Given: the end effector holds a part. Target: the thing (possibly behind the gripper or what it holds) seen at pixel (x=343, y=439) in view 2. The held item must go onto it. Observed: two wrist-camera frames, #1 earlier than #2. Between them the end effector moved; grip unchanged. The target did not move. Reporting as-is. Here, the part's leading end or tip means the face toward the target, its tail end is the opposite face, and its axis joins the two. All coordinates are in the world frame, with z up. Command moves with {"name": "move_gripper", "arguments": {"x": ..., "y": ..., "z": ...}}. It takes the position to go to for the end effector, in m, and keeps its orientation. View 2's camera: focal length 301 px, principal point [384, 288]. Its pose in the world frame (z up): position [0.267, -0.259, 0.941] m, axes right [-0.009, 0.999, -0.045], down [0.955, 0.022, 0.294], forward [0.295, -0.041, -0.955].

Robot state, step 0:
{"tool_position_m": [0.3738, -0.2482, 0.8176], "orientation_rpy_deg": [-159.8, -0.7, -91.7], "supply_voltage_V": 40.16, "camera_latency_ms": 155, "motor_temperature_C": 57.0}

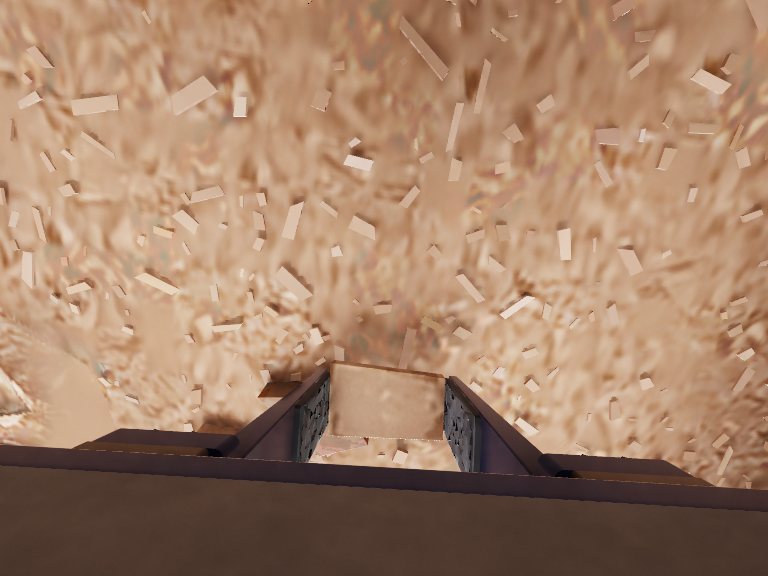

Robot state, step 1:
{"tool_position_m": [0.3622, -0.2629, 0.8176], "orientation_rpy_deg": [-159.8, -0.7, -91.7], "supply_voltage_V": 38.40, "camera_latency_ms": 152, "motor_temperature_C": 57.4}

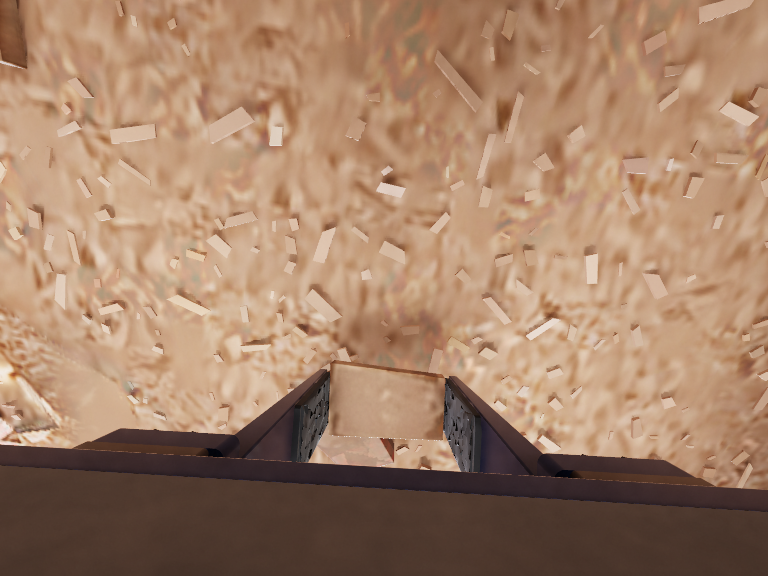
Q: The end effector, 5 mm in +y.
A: {"name": "move_gripper", "arguments": {"x": 0.3622, "y": -0.2579, "z": 0.8176}}
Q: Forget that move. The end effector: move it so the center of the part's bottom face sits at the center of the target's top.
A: {"name": "move_gripper", "arguments": {"x": 0.3957, "y": -0.2867, "z": 0.8117}}
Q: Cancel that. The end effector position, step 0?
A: [0.3738, -0.2482, 0.8176]
